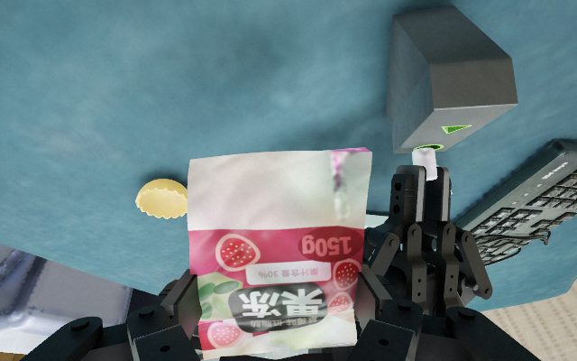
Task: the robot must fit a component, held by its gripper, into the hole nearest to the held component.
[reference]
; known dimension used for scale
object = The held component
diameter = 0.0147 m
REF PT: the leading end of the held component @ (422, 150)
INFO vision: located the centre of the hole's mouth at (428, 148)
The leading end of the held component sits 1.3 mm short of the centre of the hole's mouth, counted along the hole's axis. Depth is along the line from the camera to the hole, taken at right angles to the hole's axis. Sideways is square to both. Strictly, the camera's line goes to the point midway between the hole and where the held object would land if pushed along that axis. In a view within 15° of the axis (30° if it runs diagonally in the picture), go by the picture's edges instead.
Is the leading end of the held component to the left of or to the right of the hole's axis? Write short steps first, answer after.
Leading end at (422, 150), hole at (428, 148)
Gap along the axis ≈ 1.3 mm
Pushed straight in, it lands at (422, 148)
Its miss has a component of 5.4 px to the left
Scale that way ≈ 1.55 px/mm
Offset = 5.4 / 1.55 = 3.5 mm
Final answer: left
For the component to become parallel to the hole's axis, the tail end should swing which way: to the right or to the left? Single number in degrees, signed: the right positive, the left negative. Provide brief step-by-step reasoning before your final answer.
Leading end at (422, 150)
10 mm back along its center line: (424, 163)
If it were straight, that would be at (424, 163)
The difference has a component of 0.1 px to the right
At about 1.56 px/mm, that's 0.1 / 1.56 = 0.1 mm
Its tail end leans asin(0.1 / 10) = 1° that way, so its leading end points to the left
Final answer: -1
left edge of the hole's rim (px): (416, 149)
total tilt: 1°
